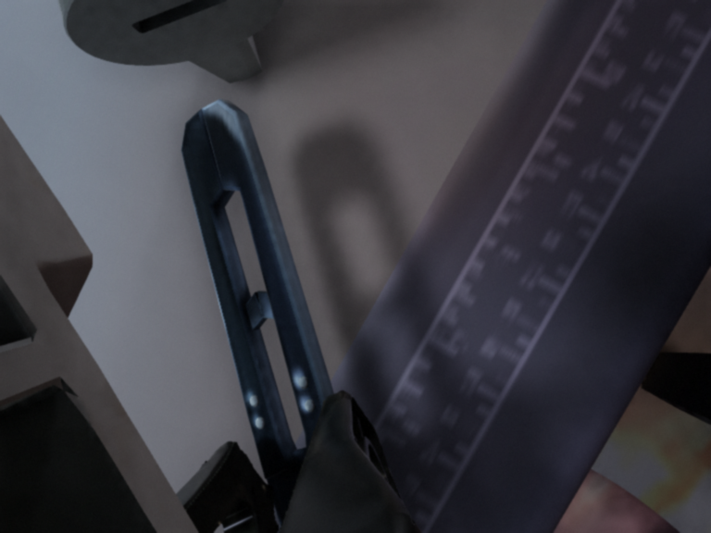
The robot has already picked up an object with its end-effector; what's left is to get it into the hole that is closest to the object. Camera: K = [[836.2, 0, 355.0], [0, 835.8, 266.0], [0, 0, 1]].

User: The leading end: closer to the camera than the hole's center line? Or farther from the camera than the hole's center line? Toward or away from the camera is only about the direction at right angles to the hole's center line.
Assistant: Farther

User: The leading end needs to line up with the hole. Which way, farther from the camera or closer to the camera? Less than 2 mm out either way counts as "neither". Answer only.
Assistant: Closer

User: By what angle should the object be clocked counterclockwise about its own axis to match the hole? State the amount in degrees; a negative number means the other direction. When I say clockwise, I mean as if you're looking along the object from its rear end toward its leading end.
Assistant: -27

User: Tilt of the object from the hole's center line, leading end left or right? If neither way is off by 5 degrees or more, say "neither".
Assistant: neither

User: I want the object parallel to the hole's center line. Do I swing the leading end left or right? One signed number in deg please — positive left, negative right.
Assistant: 0

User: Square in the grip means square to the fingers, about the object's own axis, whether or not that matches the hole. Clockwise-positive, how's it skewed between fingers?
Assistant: -25°

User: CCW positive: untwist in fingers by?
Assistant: -25°

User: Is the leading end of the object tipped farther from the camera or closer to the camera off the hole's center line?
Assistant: Farther

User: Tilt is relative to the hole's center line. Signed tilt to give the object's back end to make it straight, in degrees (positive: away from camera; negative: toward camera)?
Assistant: +2°
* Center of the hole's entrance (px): (179, 12)
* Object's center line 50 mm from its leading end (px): (263, 311)
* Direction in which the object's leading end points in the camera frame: [-0.29, -0.94, 0.19]
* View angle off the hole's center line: 61 degrees
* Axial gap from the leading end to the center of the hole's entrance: 17.4 mm
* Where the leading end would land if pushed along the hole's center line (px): (188, 42)
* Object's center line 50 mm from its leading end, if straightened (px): (262, 312)
